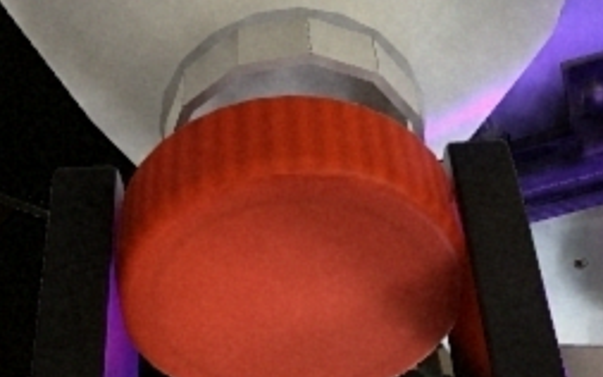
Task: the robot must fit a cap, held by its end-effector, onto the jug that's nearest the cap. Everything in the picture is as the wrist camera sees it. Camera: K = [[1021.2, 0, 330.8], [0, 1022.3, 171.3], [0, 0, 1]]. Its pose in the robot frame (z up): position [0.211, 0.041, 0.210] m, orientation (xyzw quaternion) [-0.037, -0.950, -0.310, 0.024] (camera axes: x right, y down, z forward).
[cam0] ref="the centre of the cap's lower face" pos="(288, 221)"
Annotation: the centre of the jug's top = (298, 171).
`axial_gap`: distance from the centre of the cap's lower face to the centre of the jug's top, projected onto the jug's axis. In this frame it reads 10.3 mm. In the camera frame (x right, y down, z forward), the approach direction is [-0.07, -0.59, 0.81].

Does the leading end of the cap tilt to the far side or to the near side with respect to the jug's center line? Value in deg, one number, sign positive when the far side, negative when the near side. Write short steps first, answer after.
Leading end at (288, 221)
10 mm back along its center line: (293, 283)
If it were straight, that would be at (291, 277)
The difference has a component of 6.1 px to the far side
At about 6.64 px/mm, that's 6.1 / 6.64 = 0.9 mm
Its back end leans asin(0.9 / 10) = 5° that way, so its leading end points to the near side
Answer: -5
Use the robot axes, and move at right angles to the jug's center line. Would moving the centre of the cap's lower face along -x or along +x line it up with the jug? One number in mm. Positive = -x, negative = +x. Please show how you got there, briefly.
Move right ≈ 1.6 mm, along [-1.00, 0.03, 0.00]
Move to the far side ≈ 0.0 mm, along [0.03, 1.00, 0.00]
x: 1.6 × -1.0 + 0.0 × 0.03 = -1.6 mm
Answer: 1.6
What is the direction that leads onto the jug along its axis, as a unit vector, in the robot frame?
[0.00, 0.00, -1.00]
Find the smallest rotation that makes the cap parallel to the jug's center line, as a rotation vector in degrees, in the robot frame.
[5, 0, 0]
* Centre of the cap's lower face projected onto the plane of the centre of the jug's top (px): (285, 171)
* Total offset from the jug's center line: 1.6 mm
